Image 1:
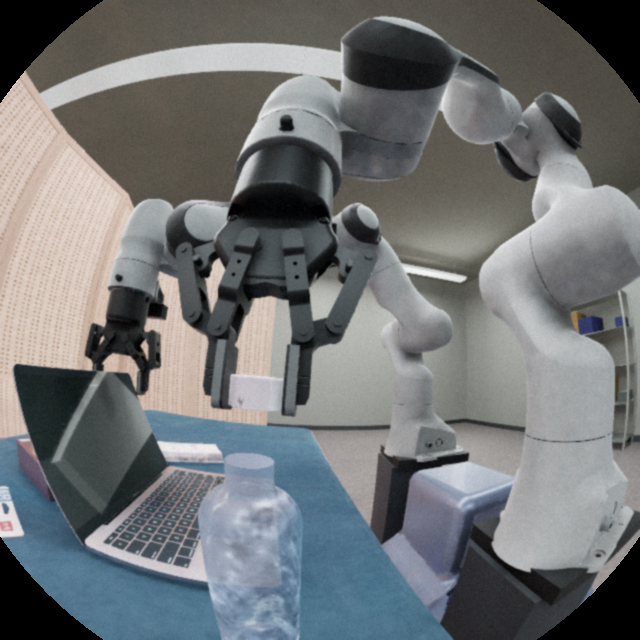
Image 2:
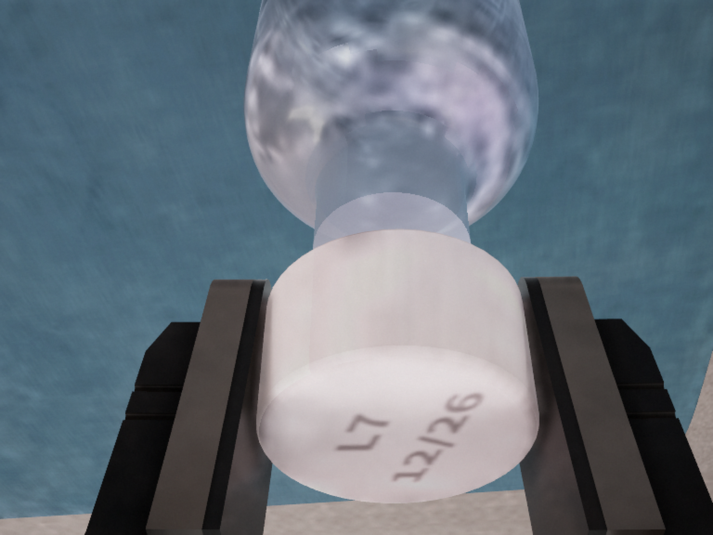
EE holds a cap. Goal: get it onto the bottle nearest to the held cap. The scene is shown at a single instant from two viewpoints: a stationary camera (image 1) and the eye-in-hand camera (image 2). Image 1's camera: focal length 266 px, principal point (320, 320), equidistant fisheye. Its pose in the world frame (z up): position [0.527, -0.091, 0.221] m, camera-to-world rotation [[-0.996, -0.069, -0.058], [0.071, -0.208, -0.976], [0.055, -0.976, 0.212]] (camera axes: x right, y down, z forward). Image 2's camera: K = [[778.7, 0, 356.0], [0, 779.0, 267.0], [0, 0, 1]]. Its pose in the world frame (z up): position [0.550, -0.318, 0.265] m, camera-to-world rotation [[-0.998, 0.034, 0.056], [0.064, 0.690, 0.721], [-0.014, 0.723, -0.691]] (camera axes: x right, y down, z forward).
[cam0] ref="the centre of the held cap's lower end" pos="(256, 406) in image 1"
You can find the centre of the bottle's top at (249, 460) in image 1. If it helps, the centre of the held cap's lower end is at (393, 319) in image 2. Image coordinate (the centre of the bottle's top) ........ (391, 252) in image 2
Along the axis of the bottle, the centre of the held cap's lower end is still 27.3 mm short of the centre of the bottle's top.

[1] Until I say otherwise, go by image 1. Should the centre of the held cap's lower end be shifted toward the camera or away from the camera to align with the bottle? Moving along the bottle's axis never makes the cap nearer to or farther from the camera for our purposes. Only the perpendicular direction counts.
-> toward
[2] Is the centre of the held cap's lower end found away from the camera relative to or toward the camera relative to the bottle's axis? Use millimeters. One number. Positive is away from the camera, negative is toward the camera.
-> +15
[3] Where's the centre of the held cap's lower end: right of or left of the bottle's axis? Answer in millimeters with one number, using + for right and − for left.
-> +3
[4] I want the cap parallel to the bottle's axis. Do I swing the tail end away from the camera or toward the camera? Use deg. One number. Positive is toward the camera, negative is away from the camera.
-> -1
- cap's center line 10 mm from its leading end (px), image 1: (257, 389)
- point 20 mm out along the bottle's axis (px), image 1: (250, 423)
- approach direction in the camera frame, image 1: [-0.06, 0.98, -0.21]
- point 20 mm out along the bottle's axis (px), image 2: (394, 349)
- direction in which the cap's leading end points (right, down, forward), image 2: [0.00, -0.73, 0.68]
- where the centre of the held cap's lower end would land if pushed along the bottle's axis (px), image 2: (390, 179)
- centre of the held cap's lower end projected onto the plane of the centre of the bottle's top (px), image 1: (254, 452)
